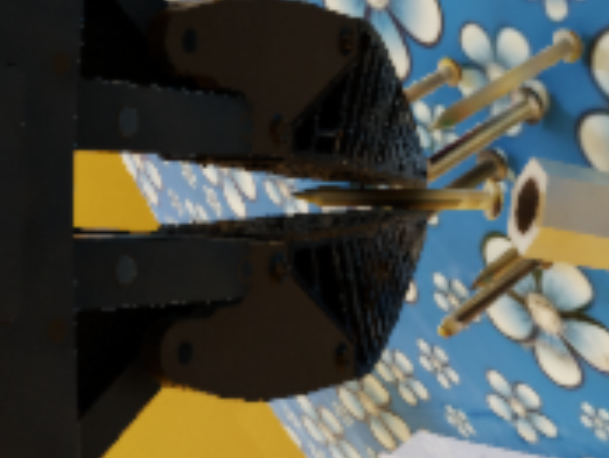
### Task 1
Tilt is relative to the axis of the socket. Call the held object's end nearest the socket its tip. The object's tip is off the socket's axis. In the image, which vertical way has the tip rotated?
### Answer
Up
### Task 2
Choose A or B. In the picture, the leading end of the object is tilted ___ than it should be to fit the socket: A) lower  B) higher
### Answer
B
